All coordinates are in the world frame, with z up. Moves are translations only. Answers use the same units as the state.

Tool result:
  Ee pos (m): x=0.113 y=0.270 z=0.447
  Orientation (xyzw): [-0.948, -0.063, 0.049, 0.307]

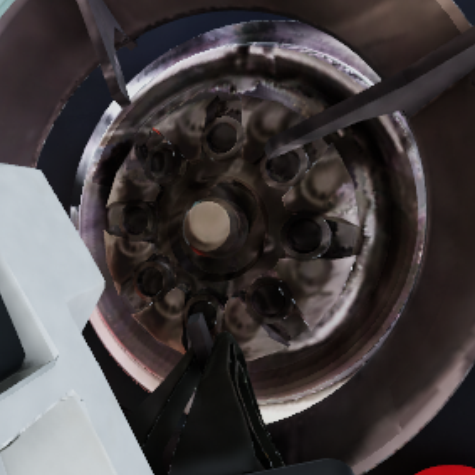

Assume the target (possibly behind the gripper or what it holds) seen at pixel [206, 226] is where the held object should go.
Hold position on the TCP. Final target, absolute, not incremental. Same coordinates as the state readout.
x=0.113 y=0.270 z=0.447
